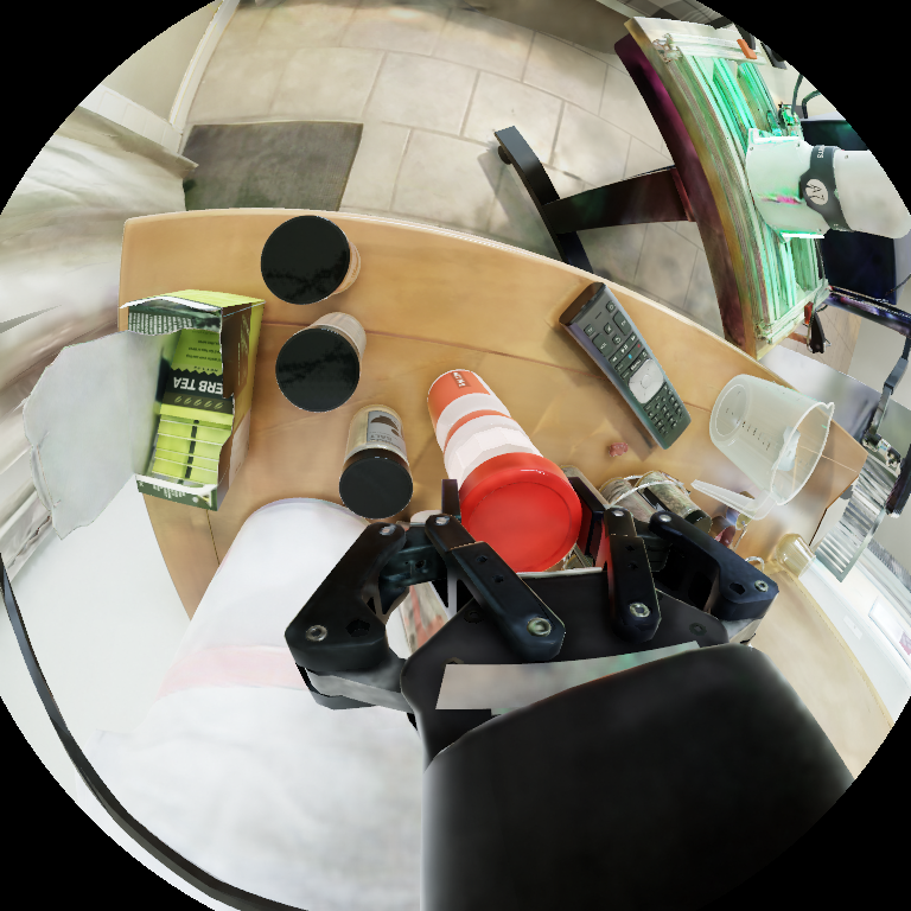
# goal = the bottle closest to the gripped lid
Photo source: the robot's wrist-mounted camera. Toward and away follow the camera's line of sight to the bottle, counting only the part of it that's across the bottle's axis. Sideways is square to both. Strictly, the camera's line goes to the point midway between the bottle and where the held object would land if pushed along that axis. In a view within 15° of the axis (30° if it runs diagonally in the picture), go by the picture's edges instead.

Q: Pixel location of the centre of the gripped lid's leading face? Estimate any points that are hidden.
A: (514, 507)
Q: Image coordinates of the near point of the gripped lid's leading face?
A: (489, 457)
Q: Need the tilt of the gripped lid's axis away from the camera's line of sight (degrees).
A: 30
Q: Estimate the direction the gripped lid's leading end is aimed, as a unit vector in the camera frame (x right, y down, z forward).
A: [0.02, -0.34, 0.94]
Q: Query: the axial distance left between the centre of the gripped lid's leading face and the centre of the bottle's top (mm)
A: 16.2
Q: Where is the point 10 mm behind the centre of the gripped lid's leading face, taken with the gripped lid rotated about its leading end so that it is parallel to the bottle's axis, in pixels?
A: (522, 520)
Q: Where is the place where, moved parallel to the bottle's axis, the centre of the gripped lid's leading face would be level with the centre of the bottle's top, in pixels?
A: (504, 488)
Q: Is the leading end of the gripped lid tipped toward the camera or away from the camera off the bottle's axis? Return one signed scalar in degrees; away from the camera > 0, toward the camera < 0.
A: 13
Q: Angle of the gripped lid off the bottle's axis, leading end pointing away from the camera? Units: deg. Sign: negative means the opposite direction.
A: 13
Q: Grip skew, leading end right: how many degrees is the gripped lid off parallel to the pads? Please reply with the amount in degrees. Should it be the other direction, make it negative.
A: 3
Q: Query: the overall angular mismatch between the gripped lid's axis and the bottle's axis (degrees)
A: 15
